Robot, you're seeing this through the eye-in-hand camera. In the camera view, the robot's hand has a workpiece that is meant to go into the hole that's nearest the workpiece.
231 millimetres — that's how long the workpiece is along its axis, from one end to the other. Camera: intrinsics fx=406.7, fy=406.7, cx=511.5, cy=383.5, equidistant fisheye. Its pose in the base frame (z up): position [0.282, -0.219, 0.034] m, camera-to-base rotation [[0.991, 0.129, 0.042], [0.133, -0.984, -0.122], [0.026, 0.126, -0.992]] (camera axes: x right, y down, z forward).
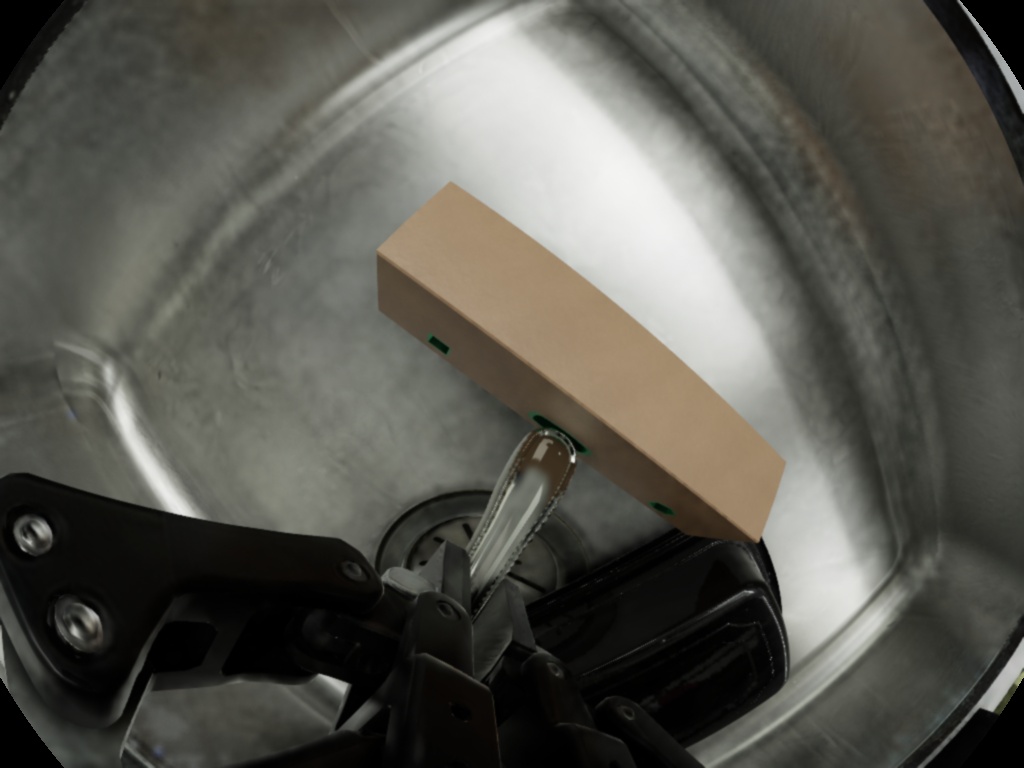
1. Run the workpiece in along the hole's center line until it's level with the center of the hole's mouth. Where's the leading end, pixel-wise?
(561, 434)

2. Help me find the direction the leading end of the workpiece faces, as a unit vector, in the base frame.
[0.41, 0.67, -0.62]

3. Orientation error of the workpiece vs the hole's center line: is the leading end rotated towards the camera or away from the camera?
away

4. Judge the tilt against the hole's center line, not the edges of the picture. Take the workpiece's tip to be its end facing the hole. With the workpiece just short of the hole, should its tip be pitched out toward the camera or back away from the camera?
Out toward the camera

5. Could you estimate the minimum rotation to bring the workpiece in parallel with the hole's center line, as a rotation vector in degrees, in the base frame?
[12, -6, 2]

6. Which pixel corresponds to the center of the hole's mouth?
(560, 434)

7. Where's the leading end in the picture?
(560, 435)

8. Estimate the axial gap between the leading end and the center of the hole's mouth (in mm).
0.6

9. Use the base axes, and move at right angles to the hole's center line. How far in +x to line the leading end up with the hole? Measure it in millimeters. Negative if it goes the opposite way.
-0.2

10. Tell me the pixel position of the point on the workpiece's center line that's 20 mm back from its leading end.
(532, 483)

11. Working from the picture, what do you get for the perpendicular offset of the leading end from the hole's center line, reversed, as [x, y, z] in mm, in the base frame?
[-0.2, -0.2, -0.5]

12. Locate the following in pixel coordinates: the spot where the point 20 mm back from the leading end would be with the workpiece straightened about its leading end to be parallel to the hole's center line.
(529, 486)

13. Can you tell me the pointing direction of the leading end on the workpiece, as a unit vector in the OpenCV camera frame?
[0.48, -0.68, 0.55]

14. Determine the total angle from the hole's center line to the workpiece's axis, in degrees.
13
